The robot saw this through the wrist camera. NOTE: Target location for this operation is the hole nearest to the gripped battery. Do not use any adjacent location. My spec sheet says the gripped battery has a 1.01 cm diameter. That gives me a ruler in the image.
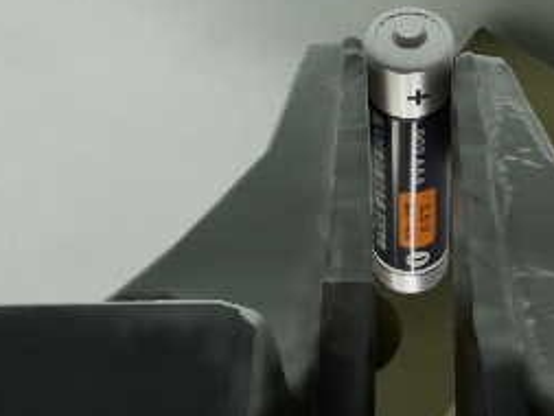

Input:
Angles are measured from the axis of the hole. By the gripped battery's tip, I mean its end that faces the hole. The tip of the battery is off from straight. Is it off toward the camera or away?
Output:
toward
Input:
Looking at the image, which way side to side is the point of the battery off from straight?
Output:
Left
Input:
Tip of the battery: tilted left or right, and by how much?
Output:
Left by 2°
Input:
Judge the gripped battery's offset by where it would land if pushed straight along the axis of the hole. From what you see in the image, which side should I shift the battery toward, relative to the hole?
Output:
The left
